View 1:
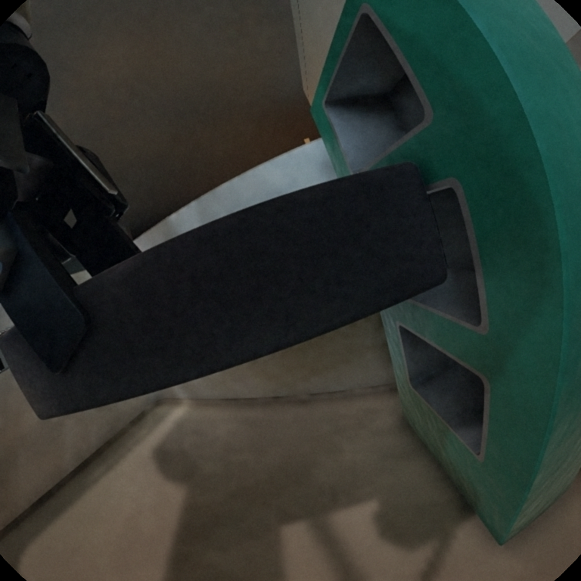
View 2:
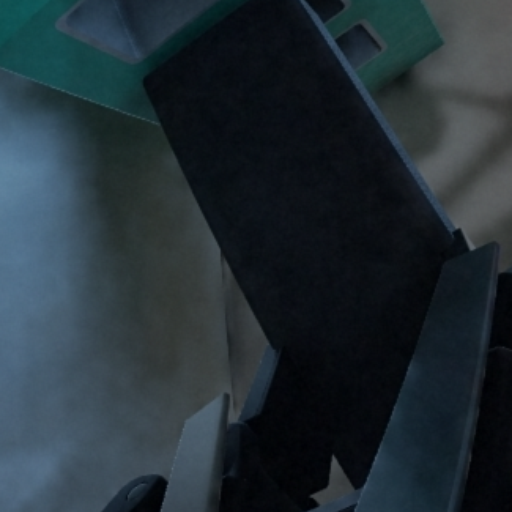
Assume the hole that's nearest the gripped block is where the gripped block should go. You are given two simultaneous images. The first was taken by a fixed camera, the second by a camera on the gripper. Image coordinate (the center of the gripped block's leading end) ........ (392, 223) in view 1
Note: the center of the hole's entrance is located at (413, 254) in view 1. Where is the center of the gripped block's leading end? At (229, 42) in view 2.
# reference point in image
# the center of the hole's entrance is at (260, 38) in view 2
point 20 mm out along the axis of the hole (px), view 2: (291, 91)
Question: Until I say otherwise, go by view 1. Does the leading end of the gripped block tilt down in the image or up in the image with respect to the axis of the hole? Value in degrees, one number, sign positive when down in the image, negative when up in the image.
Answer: -1
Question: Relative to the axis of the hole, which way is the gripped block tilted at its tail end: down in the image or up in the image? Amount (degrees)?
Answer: down, 1°
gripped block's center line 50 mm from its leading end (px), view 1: (230, 282)
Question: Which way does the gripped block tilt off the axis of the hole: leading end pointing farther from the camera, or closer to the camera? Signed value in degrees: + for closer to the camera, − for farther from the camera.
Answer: 0
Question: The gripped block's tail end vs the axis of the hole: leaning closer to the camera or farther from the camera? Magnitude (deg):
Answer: 0°
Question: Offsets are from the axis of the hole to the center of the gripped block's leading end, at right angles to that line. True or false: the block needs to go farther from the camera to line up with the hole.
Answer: False
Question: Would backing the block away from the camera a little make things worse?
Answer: Yes
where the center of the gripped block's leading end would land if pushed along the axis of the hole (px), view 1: (393, 223)
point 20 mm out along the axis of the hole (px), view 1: (349, 277)
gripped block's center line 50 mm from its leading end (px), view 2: (312, 191)
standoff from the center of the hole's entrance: 0.6 mm
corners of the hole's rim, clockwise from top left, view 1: (366, 211), (453, 183), (482, 329), (389, 290)
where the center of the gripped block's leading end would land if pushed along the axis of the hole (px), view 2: (228, 40)
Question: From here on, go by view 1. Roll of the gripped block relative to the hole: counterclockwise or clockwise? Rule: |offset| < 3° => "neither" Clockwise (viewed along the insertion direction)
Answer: neither
